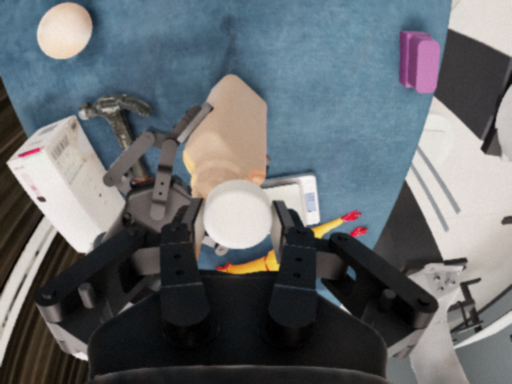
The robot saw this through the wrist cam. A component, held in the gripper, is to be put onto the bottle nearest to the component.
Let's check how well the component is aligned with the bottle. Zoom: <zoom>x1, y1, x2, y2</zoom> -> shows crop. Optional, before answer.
<zoom>150, 120, 310, 280</zoom>
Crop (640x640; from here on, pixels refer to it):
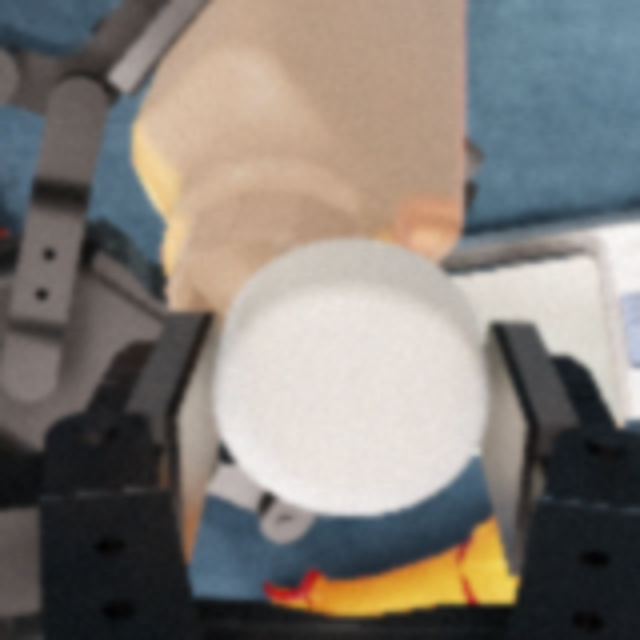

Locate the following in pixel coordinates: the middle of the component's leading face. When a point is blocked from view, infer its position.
(352, 355)

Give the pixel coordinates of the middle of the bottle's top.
(273, 314)

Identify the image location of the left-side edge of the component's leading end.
(221, 337)

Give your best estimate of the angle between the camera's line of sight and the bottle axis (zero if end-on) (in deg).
46

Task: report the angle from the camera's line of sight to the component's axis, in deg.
32

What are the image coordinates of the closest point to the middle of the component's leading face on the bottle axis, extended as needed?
(266, 351)

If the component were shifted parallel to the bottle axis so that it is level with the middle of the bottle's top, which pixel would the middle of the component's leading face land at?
(356, 318)

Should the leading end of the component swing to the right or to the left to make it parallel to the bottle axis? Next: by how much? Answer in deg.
2° right

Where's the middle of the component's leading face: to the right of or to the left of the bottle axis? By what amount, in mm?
13.5 mm right

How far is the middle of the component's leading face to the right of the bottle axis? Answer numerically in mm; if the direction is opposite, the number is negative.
13.5

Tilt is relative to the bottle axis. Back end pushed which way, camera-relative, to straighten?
Away from the camera.

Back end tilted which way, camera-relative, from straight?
Toward the camera.

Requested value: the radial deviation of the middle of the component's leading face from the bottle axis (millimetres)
13.6
